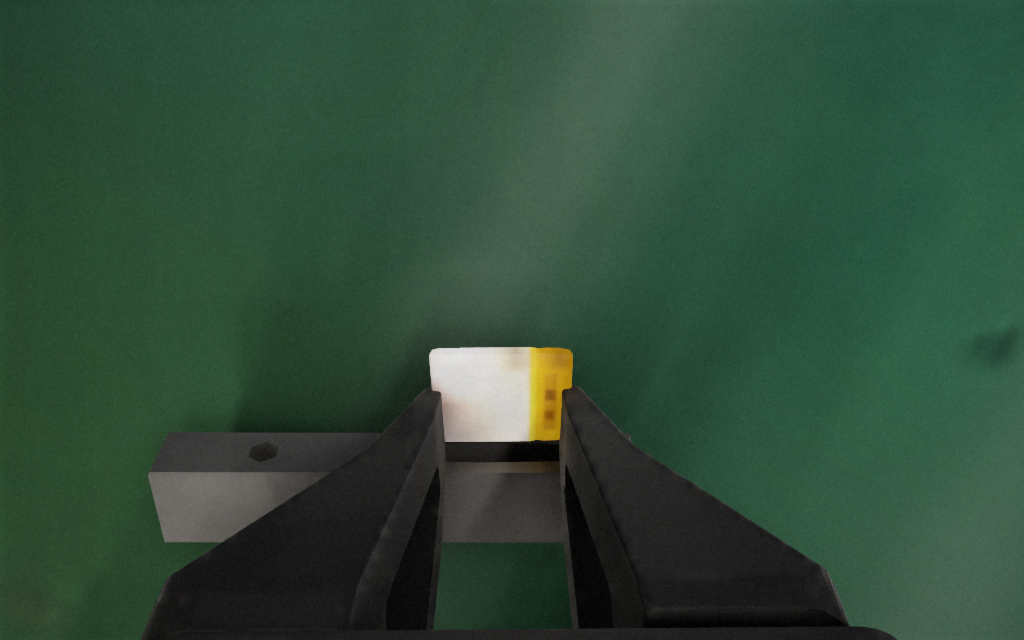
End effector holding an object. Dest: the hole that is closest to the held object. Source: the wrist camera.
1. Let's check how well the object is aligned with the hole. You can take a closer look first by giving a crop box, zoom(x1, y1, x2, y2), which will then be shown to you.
zoom(410, 270, 690, 550)
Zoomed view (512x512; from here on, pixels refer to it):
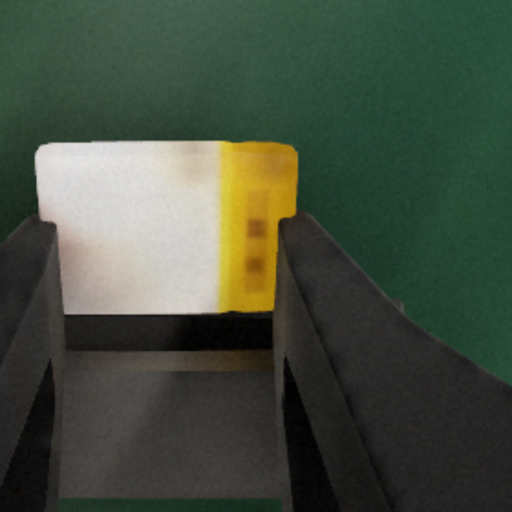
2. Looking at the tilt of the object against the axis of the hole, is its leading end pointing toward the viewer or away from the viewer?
away
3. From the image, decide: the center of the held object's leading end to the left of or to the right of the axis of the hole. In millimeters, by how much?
0 mm
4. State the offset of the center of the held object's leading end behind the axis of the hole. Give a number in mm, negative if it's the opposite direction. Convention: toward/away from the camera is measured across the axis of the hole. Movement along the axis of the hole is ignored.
0
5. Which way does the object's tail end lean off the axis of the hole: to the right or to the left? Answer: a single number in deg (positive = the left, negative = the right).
1
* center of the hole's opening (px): (164, 333)
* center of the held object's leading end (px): (169, 308)
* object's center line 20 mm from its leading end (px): (166, 162)
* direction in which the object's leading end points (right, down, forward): [0.01, 0.75, 0.67]
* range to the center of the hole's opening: 17.0 cm
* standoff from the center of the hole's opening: 3 mm
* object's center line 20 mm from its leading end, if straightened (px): (170, 138)
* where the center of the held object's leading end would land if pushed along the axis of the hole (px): (169, 332)
